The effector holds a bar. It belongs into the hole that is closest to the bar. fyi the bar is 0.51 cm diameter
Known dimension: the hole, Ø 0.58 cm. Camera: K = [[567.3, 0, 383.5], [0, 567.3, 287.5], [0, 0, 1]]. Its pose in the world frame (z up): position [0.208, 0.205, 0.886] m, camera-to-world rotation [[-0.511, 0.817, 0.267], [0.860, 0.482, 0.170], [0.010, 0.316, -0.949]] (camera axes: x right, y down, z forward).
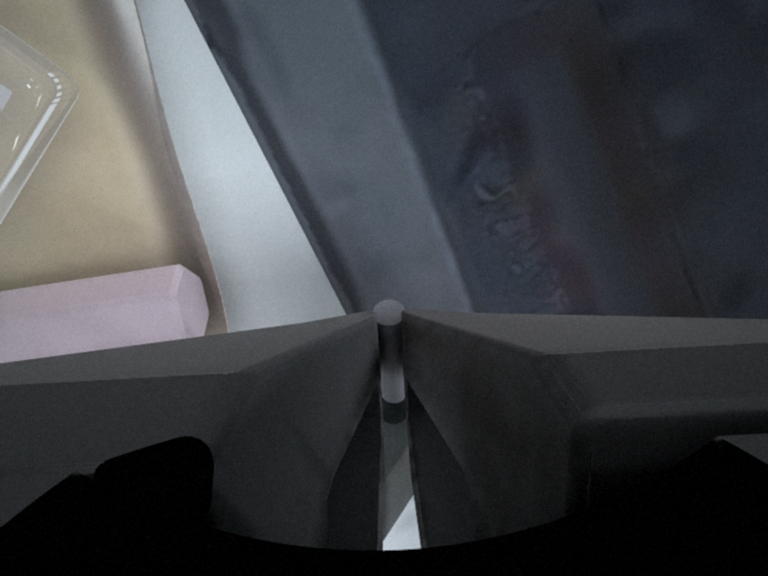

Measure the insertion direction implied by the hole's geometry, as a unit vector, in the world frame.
[0.67, 0.47, -0.57]
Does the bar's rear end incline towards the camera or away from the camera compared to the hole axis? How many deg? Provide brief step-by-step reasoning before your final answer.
If it were straight, the bar would be seen about 27° from end-on
It's seen about 27° from end-on
Its rear end leans 27 - 27 = 0°
Final answer: 0°
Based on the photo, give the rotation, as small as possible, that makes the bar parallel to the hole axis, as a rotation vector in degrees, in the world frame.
[0, 1, 1]
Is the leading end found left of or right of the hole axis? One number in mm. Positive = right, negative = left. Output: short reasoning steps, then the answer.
Leading end at [394, 391], hole at [393, 410]
Gap along the axis ≈ 4.8 mm
Pushed straight in, it lands at [395, 402]
Its miss has a component of 2.0 px right
Scale that way ≈ 5.02 px/mm
Offset = 2.0 / 5.02 = 0.4 mm
Final answer: +0.4
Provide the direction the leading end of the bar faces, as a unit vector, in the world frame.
[0.69, 0.47, -0.56]
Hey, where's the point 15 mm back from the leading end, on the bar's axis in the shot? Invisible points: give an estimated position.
[391, 350]
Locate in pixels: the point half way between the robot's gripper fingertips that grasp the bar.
[390, 347]
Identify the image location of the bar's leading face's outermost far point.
[392, 379]
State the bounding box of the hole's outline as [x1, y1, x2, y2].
[379, 397, 408, 424]
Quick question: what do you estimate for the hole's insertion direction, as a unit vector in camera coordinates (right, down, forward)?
[0.06, 0.60, 0.80]
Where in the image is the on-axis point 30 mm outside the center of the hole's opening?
[385, 328]
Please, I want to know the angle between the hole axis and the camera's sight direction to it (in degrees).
25
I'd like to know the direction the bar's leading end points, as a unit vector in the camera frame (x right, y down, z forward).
[0.05, 0.61, 0.79]
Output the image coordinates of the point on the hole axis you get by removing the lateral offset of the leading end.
[392, 399]
